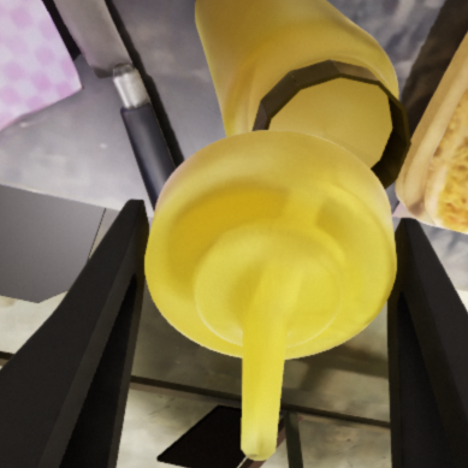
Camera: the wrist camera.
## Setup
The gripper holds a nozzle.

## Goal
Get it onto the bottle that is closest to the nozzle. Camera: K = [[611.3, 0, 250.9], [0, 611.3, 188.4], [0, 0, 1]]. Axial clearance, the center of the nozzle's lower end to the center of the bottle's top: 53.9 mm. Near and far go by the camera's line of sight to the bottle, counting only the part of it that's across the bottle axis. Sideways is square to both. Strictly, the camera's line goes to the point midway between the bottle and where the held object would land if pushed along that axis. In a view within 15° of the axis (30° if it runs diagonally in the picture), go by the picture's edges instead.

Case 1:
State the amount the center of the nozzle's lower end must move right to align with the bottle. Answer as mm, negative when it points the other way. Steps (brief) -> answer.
Leading end at (270, 230), bottle at (335, 149)
Gap along the axis ≈ 53.9 mm
Pushed straight on, it lands at (240, 134)
Its miss has a component of 79.5 px left
Scale that way ≈ 3.21 px/mm
Offset = 79.5 / 3.21 = 24.8 mm
=> +24.8
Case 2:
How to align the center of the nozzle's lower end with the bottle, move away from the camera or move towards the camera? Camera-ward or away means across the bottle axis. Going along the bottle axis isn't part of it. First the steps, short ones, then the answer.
Leading end at (270, 230), bottle at (335, 149)
Gap along the axis ≈ 53.9 mm
Pushed straight on, it lands at (240, 134)
Its miss has a component of 54.3 px towards the camera
Scale that way ≈ 2.84 px/mm
Offset = 54.3 / 2.84 = 19.1 mm
=> Away
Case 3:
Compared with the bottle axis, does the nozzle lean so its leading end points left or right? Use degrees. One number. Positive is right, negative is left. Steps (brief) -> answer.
Leading end at (270, 230)
50 mm back along its center line: (260, 432)
If it were straight, that would be at (324, 400)
The difference has a component of 75.1 px left
At about 6.06 px/mm, that's 75.1 / 6.06 = 12.4 mm
Its rear end leans asin(12.4 / 50) = 14° that way, so its leading end points right
=> +14
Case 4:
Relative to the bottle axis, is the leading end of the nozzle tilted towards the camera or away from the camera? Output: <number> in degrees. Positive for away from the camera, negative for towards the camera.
-4
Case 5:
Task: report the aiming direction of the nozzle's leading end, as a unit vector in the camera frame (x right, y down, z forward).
[0.06, -0.62, 0.78]
